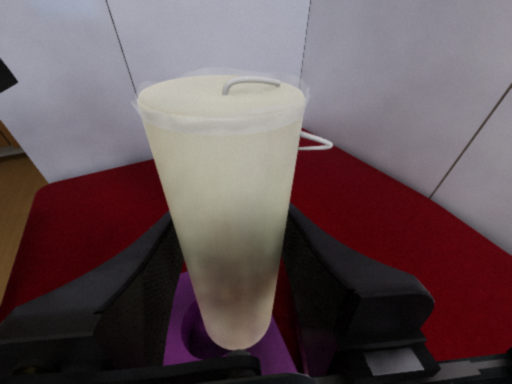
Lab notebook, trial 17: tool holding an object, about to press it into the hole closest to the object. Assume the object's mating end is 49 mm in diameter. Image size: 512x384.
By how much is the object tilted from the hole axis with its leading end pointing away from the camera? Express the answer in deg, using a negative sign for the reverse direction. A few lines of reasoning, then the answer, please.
Leading end at (237, 311)
50 mm back along its center line: (235, 273)
If it were straight, that would be at (235, 275)
The difference has a component of 1.7 px further from the camera
At about 1.56 px/mm, that's 1.7 / 1.56 = 1.1 mm
Its top leans asin(1.1 / 50) = 1° that way, so its leading end points nearer to the camera
=> -1
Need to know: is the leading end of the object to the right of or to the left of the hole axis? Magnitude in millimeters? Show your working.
Leading end at (237, 311), hole at (212, 322)
Gap along the axis ≈ 27.2 mm
Pushed straight in, it lands at (238, 325)
Its miss has a component of 25.5 px to the right
Scale that way ≈ 1.27 px/mm
Offset = 25.5 / 1.27 = 20.1 mm
=> Right, 20.1 mm
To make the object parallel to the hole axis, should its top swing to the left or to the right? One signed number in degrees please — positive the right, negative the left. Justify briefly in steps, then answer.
Leading end at (237, 311)
50 mm back along its center line: (235, 273)
If it were straight, that would be at (235, 275)
The difference has a component of 1.0 px to the right
At about 1.72 px/mm, that's 1.0 / 1.72 = 0.6 mm
Its top leans asin(0.6 / 50) = 1° that way, so its leading end points to the left
=> -1
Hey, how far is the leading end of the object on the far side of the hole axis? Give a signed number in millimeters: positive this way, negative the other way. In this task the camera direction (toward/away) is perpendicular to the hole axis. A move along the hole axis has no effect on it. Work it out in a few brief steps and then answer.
Leading end at (237, 311), hole at (212, 322)
Gap along the axis ≈ 27.2 mm
Pushed straight in, it lands at (238, 325)
Its miss has a component of 11.2 px nearer to the camera
Scale that way ≈ 1.32 px/mm
Offset = 11.2 / 1.32 = 8.5 mm
=> -8.5
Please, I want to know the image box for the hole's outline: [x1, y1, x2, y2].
[180, 291, 243, 360]
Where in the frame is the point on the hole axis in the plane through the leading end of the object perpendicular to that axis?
(208, 308)
